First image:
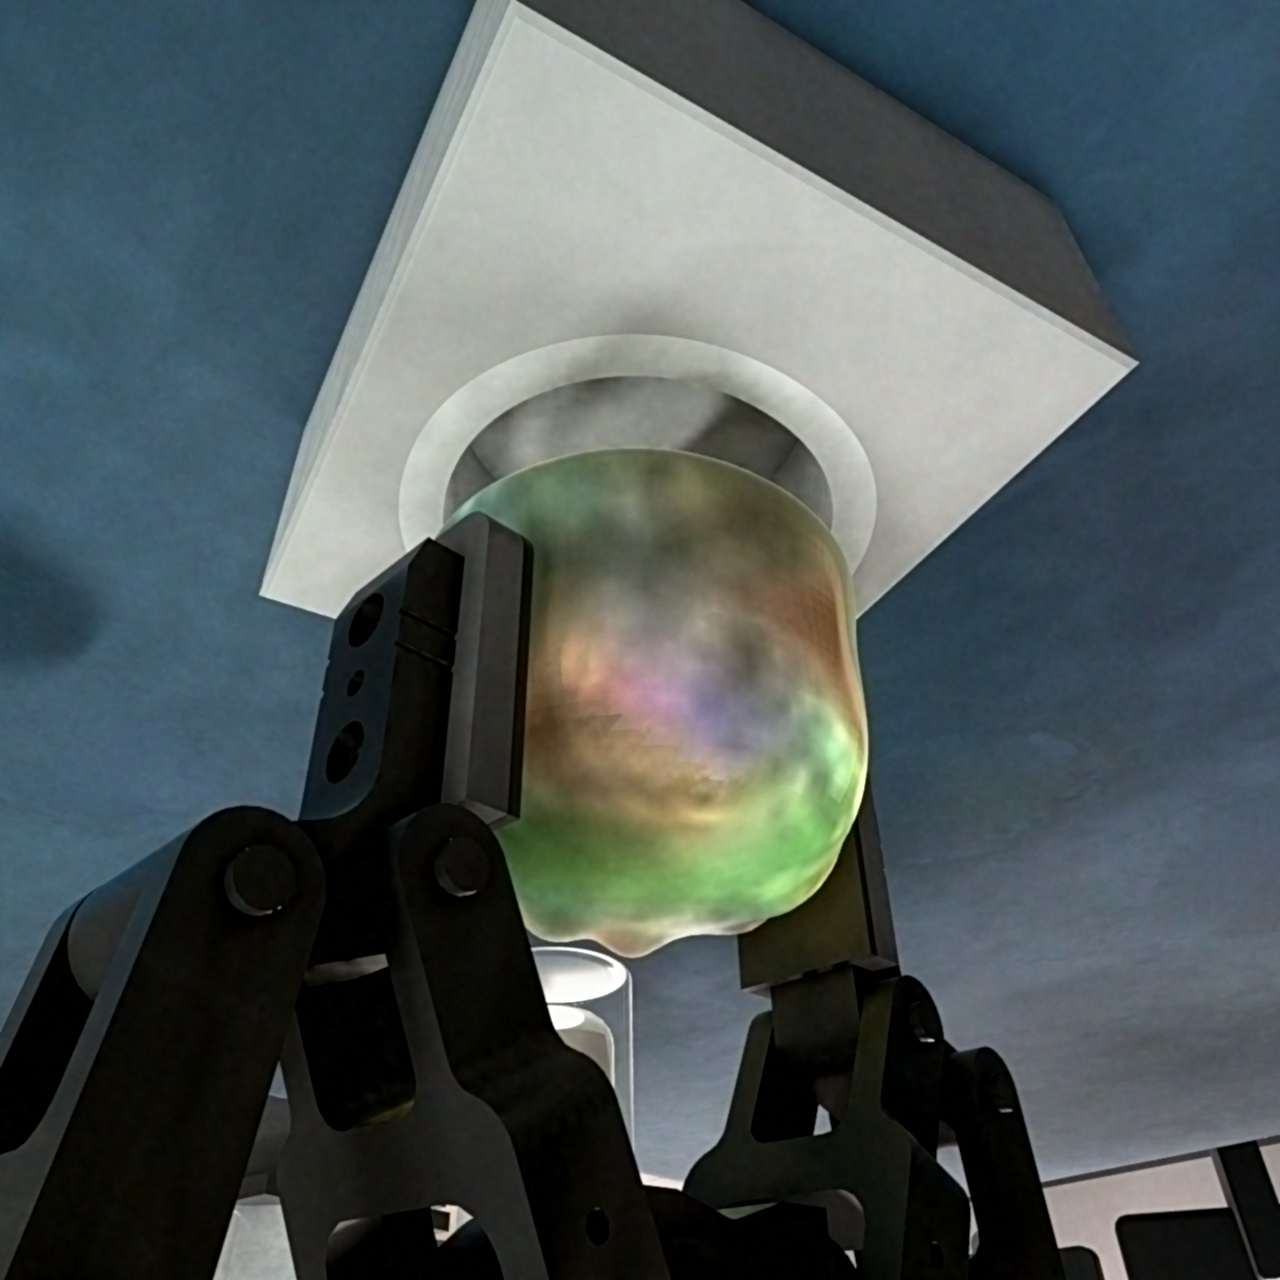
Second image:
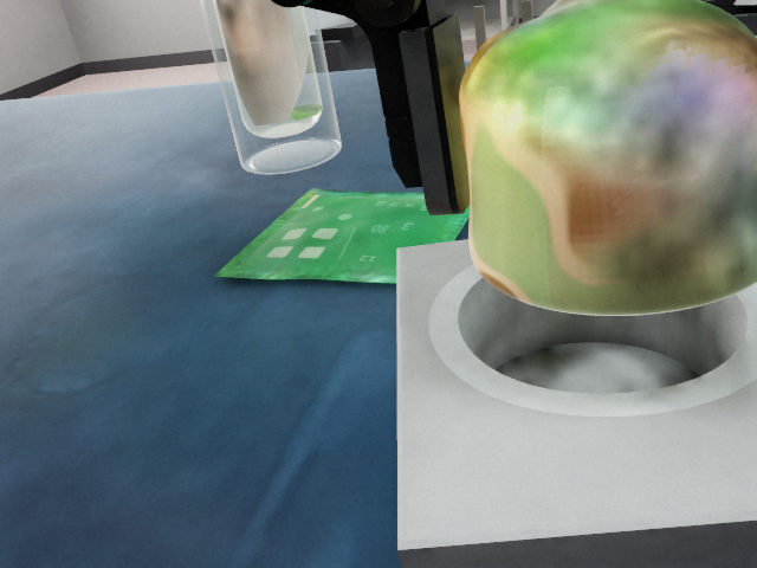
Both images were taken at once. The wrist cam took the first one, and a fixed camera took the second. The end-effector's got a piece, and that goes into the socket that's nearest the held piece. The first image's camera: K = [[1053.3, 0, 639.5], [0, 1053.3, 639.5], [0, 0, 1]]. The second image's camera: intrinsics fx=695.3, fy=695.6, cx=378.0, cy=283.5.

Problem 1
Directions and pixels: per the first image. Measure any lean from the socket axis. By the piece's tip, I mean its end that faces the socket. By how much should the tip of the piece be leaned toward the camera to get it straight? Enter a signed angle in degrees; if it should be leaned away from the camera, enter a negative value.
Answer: -4°
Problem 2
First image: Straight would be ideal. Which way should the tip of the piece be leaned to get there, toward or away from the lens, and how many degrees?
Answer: Away from the lens, 4°
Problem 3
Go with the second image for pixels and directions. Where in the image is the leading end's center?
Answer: [619, 249]
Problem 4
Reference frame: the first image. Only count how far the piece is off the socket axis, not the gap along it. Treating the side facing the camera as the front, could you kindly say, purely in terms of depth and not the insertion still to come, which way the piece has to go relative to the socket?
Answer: Toward the back
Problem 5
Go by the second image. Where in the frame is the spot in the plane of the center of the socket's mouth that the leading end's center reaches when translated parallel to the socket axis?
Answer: [617, 319]
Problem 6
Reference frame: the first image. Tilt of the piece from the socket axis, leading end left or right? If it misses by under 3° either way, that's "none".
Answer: none
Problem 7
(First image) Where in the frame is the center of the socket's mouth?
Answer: [638, 532]
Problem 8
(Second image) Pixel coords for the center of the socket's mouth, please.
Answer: [594, 309]
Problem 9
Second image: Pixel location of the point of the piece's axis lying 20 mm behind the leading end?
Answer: [615, 158]
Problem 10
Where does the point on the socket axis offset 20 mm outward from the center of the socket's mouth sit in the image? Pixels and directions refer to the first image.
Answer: [640, 626]
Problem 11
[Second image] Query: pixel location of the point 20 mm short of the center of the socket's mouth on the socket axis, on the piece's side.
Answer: [594, 231]
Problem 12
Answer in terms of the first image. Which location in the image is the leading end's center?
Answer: [633, 586]
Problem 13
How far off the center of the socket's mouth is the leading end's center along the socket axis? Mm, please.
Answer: 18 mm
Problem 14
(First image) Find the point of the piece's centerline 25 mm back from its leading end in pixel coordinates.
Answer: [637, 734]
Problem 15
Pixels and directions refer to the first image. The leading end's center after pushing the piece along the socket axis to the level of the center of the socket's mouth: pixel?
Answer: [632, 503]
